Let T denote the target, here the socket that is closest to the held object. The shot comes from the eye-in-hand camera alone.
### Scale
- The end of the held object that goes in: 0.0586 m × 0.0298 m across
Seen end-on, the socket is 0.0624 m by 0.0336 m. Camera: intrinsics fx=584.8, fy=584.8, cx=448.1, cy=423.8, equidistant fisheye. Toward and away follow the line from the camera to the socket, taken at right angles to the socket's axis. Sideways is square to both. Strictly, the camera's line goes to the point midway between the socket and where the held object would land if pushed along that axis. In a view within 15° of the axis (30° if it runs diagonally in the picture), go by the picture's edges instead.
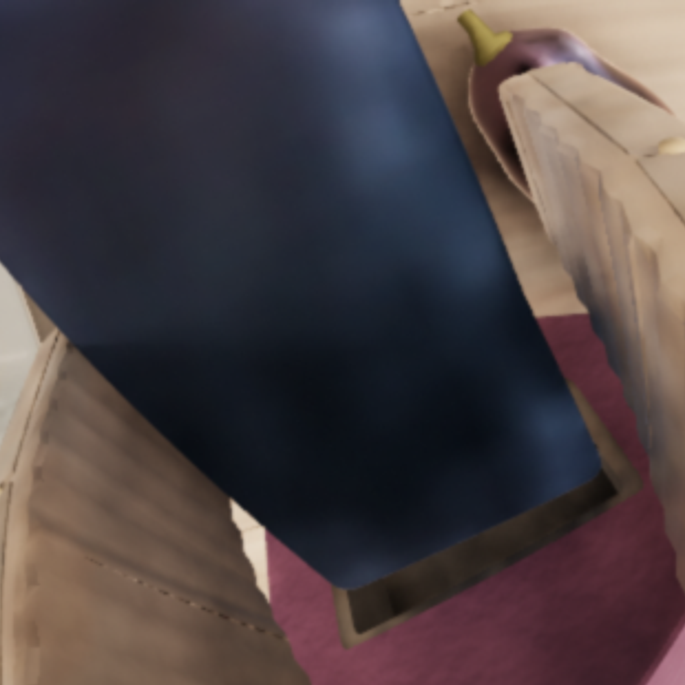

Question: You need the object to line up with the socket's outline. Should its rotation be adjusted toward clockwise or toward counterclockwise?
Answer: It should be adjusted toward counterclockwise.

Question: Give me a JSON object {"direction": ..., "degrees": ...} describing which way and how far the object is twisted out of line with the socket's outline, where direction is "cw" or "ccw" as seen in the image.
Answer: {"direction": "cw", "degrees": 2}

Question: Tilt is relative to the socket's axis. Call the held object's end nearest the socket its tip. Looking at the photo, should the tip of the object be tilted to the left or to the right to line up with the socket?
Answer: To the right.

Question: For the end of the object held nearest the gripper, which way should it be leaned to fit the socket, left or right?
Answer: left

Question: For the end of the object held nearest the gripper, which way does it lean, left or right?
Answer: right

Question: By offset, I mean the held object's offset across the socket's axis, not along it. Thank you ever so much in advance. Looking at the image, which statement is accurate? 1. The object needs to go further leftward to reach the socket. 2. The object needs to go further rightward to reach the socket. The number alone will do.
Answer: 1

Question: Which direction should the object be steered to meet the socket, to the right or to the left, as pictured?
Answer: It should be steered to the left.

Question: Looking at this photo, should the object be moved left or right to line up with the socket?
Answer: It should be moved left.

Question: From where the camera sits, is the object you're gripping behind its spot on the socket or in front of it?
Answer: Behind

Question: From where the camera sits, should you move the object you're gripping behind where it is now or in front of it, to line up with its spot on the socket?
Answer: In front
